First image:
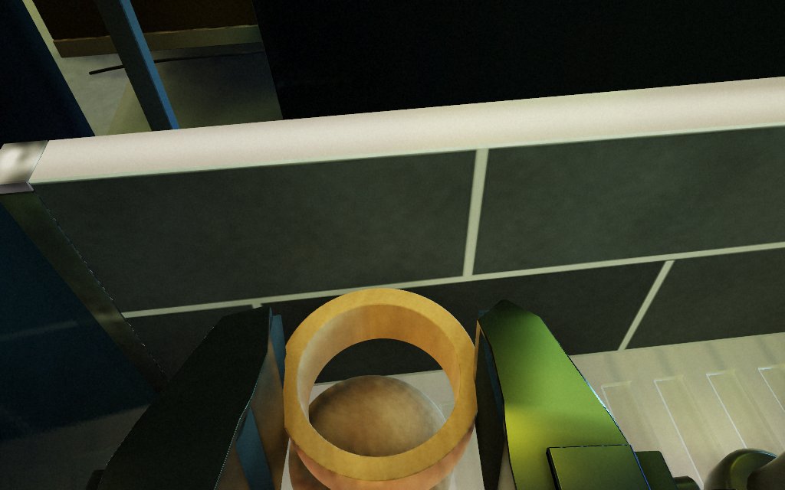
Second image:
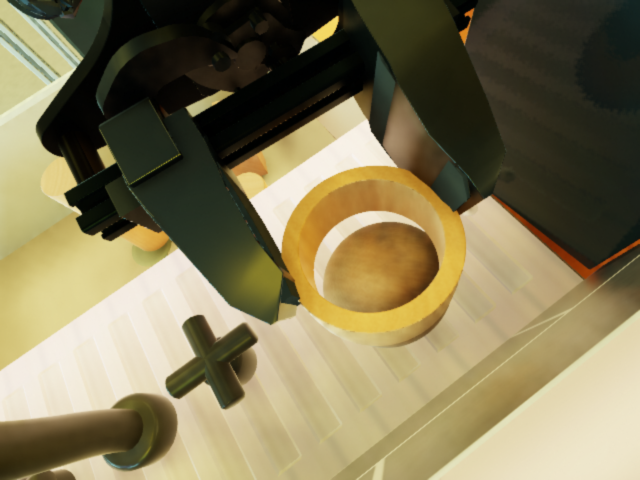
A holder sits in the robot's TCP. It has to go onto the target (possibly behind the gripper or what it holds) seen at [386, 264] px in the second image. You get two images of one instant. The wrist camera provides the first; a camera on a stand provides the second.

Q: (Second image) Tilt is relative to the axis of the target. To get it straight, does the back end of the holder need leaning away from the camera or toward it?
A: Toward the camera
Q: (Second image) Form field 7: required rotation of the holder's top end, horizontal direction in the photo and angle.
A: Right, 1.7°
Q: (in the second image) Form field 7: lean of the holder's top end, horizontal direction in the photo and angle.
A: Left, 1.7°
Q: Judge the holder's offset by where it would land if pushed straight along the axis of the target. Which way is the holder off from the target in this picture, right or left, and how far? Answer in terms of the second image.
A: Left, 3 mm
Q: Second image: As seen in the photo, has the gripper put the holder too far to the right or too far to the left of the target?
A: It has put it too far to the left.
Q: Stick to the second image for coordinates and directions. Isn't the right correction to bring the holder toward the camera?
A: No
